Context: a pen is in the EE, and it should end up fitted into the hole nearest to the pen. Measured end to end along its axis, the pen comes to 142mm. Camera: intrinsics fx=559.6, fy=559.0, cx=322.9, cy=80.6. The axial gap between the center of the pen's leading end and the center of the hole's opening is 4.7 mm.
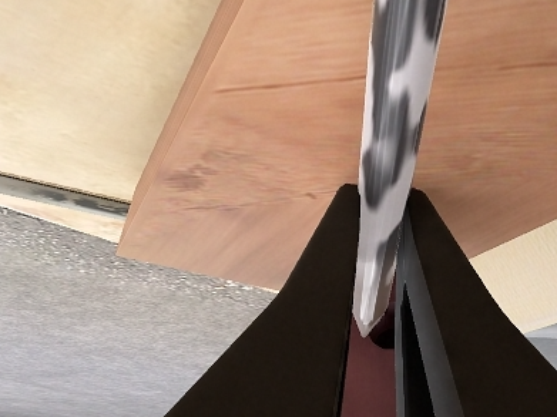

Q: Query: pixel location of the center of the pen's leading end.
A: (363, 335)
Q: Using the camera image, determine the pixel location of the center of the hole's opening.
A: (388, 325)
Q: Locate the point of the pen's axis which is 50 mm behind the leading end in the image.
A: (382, 199)
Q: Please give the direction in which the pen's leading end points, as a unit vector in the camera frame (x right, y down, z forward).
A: [-0.01, 0.75, 0.66]
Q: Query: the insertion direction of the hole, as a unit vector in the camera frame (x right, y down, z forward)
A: [0.14, 0.61, 0.78]
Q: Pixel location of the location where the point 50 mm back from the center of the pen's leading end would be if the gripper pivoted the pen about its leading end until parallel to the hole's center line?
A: (335, 253)
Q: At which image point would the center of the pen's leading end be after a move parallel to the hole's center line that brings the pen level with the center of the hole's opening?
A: (365, 340)
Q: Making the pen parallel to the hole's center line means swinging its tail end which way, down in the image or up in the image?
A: down
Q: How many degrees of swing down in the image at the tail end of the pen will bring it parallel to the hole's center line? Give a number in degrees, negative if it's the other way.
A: 11
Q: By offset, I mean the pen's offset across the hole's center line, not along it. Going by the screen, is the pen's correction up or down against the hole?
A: The correction is up on the screen.
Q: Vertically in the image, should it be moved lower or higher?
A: Higher
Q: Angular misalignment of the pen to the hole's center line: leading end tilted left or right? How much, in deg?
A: left, 9°
